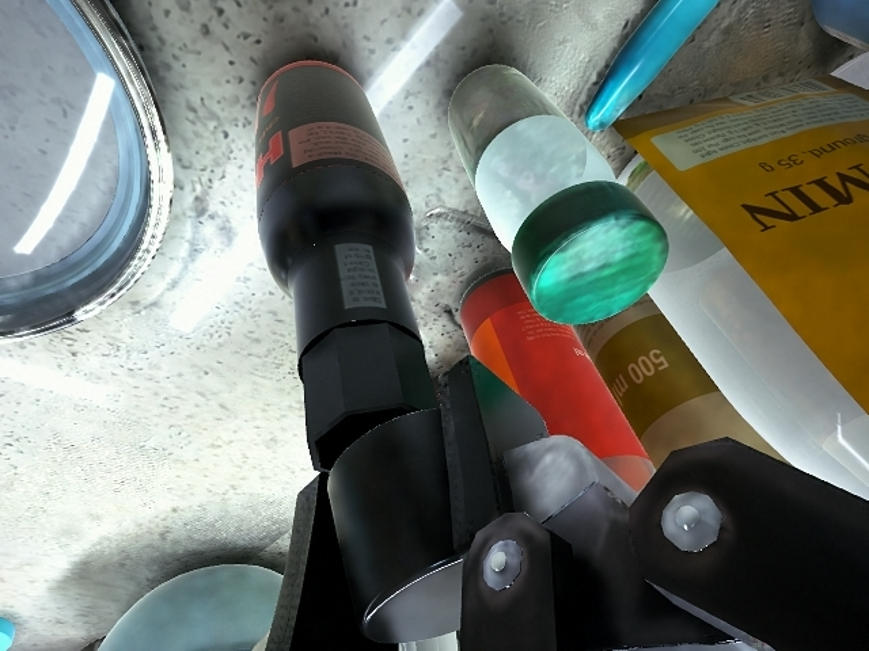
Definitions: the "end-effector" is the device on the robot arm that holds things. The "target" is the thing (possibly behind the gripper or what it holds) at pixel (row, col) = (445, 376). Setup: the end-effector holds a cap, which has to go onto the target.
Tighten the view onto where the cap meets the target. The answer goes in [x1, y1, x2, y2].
[210, 281, 580, 651]
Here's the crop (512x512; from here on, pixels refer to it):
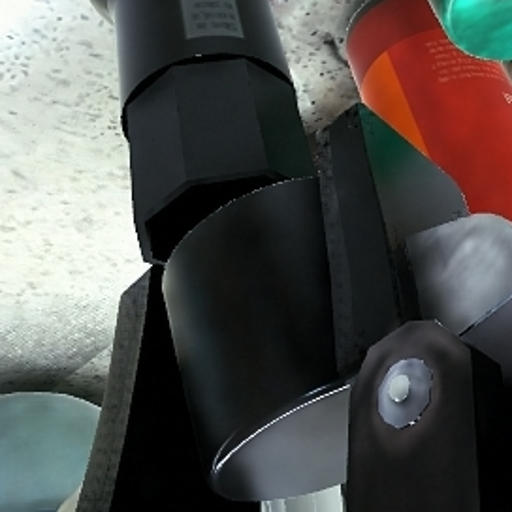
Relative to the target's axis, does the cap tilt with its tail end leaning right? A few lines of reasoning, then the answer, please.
Leading end at [284, 255]
20 mm back along its center line: [330, 397]
If it were straight, that would be at [316, 403]
The difference has a component of 15.0 px right
At about 8.41 px/mm, that's 15.0 / 8.41 = 1.8 mm
Its tail end leans asin(1.8 / 20) = 5° that way, so its leading end points left
Final answer: yes
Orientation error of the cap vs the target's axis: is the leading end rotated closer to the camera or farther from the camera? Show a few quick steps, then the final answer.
Leading end at [284, 255]
20 mm back along its center line: [330, 397]
If it were straight, that would be at [316, 403]
The difference has a component of 1.7 px closer to the camera
At about 2.9 px/mm, that's 1.7 / 2.9 = 0.6 mm
Its tail end leans asin(0.6 / 20) = 2° that way, so its leading end points farther from the camera
Final answer: farther
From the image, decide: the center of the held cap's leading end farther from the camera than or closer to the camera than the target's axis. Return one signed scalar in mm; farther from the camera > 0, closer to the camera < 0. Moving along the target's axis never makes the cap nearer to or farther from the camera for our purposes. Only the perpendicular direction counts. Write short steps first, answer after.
Leading end at [284, 255], target at [230, 227]
Gap along the axis ≈ 8.7 mm
Pushed straight on, it lands at [272, 203]
Its miss has a component of 14.8 px closer to the camera
Scale that way ≈ 3.65 px/mm
Offset = 14.8 / 3.65 = 4.1 mm
Final answer: -4.1
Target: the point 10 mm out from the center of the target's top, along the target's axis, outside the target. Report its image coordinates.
[240, 288]
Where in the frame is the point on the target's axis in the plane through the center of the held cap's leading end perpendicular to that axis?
[239, 280]
